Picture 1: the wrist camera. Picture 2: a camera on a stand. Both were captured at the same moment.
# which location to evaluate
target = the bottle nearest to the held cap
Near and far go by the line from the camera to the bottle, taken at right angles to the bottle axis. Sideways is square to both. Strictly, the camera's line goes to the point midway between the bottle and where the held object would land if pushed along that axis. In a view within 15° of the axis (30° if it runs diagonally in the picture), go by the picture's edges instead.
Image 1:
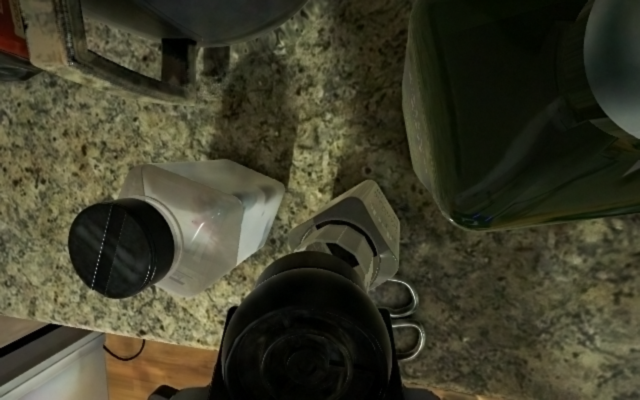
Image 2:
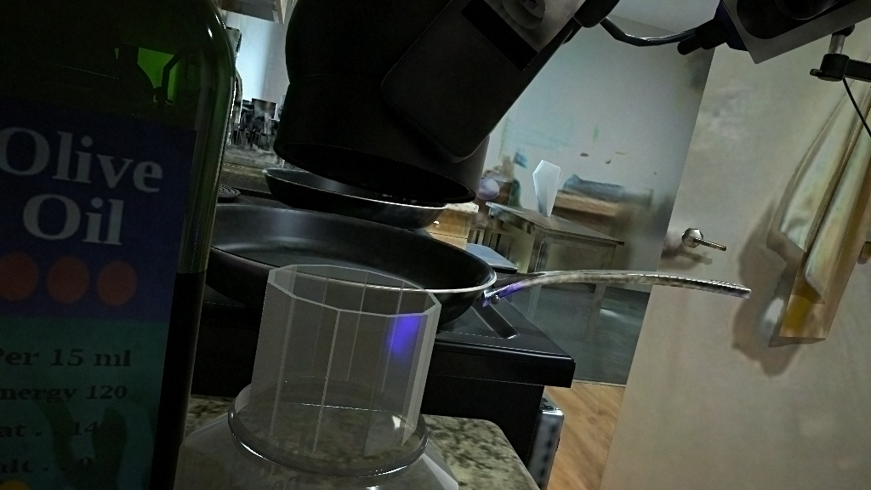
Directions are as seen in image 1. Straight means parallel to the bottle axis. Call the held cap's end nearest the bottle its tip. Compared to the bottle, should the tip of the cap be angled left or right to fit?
Right.
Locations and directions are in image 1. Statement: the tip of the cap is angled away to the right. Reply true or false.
false
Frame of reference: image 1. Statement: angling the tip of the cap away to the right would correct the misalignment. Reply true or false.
true
